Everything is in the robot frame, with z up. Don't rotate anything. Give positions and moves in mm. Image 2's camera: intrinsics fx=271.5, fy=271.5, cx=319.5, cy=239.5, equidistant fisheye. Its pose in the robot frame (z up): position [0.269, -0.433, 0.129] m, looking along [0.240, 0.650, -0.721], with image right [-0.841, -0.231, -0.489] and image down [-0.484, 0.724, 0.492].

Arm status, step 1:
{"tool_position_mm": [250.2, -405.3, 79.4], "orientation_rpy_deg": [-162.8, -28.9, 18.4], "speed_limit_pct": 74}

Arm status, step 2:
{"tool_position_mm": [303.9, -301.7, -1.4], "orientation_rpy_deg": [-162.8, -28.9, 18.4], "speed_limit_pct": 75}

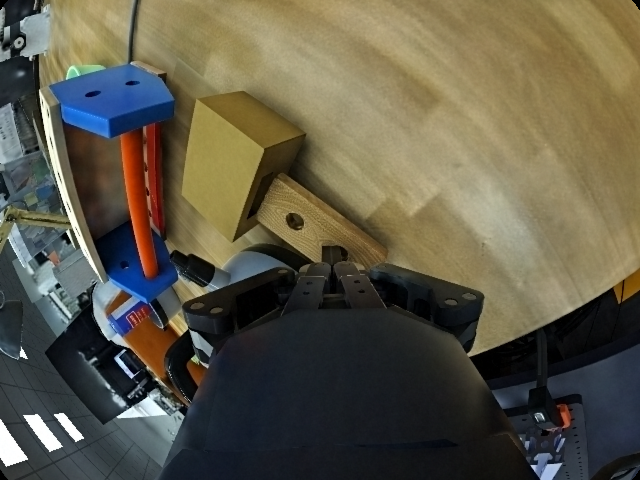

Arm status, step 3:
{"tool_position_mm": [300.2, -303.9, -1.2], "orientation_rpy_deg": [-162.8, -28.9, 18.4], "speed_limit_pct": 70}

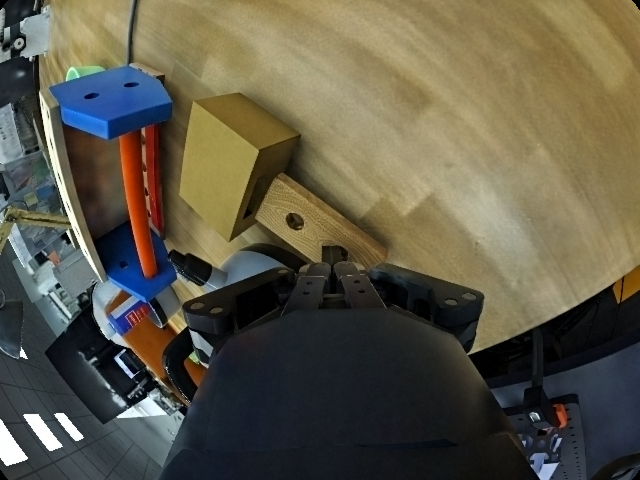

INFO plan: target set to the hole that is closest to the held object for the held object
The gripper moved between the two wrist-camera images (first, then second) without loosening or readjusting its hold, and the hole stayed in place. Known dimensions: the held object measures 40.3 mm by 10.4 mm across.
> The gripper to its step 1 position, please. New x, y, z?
[250.2, -405.3, 79.4]
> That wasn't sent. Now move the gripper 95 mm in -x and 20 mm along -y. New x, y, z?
[205.2, -323.9, -1.2]
